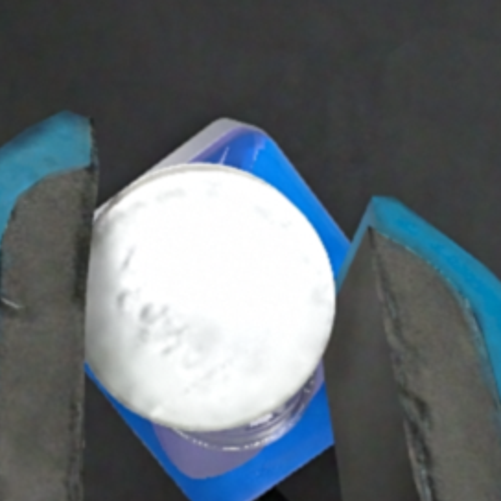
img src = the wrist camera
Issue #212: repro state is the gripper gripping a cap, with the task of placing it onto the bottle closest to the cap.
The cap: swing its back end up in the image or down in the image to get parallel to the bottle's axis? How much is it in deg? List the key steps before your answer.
Leading end at (198, 284)
20 mm back along its center line: (201, 301)
If it were straight, that would be at (200, 306)
The difference has a component of 5.3 px up in the image
At about 6.59 px/mm, that's 5.3 / 6.59 = 0.8 mm
Its back end leans asin(0.8 / 20) = 2° that way, so its leading end points down in the image
Answer: 2° down
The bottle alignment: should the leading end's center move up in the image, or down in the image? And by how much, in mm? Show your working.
Leading end at (198, 284), bottle at (227, 370)
Gap along the axis ≈ 20.3 mm
Pushed straight on, it lands at (196, 266)
Its miss has a component of 103.7 px up in the image
Scale that way ≈ 5.2 px/mm
Offset = 103.7 / 5.2 = 19.9 mm
Answer: 19.9 mm down
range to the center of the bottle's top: 20.0 cm
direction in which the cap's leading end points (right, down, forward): [0.03, -0.10, 0.99]
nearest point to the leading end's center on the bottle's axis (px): (232, 399)
